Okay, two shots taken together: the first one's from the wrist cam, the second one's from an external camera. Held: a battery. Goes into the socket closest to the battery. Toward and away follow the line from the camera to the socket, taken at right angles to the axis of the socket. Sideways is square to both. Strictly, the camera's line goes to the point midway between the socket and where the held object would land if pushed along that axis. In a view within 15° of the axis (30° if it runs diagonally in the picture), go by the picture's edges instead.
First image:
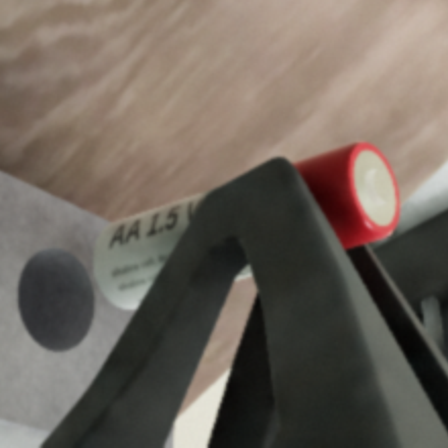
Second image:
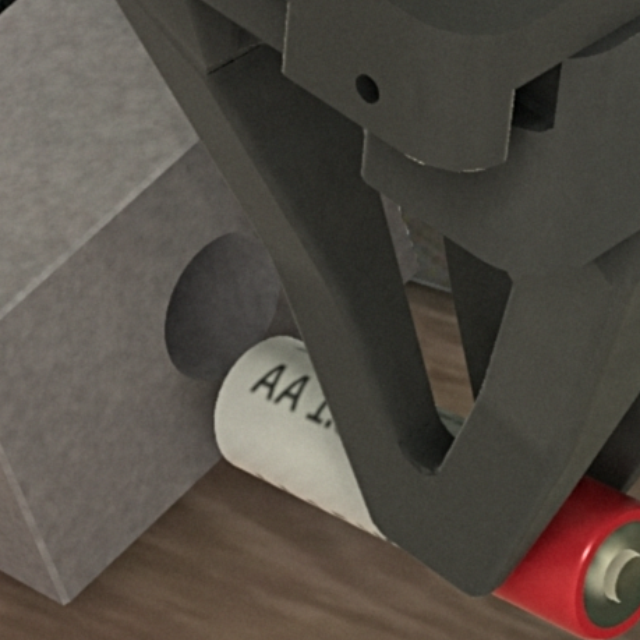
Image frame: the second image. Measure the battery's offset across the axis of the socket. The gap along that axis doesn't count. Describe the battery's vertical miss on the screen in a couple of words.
Too far down
